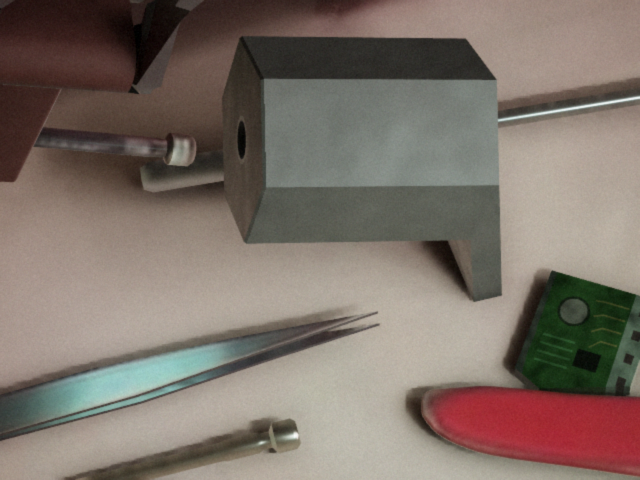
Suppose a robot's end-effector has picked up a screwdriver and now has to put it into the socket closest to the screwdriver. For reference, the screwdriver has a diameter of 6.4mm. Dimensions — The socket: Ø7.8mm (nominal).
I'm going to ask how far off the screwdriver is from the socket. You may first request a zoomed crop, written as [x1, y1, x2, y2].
[0, 40, 310, 350]
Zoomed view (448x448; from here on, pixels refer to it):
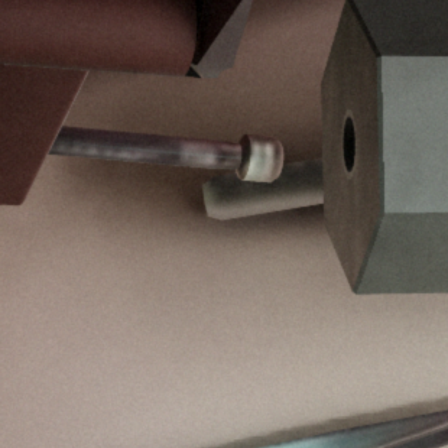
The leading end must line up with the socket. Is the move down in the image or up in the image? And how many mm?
up, 2.1 mm
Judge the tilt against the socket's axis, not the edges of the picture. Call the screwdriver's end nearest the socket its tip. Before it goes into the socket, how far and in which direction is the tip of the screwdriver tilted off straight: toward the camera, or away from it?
8° away from the camera
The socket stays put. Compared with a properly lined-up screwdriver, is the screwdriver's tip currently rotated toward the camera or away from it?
The tip is rotated 8° away from the camera.
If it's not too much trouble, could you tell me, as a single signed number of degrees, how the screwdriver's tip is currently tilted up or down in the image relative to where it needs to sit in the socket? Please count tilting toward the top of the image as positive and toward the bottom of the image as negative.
-5°
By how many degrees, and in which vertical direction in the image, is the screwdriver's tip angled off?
5° down
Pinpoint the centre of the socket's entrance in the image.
(349, 144)
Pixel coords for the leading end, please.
(277, 160)
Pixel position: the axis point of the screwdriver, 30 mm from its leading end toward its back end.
(66, 141)
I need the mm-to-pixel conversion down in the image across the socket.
7.2
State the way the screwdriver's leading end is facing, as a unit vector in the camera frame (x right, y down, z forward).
[0.92, 0.07, 0.39]
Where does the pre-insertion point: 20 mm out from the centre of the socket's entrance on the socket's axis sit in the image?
(207, 144)
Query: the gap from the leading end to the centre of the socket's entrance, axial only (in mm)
10.5 mm
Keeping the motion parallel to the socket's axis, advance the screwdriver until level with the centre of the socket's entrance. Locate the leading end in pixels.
(351, 159)
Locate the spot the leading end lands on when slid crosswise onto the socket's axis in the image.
(275, 144)
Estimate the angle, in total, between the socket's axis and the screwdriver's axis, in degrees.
9°
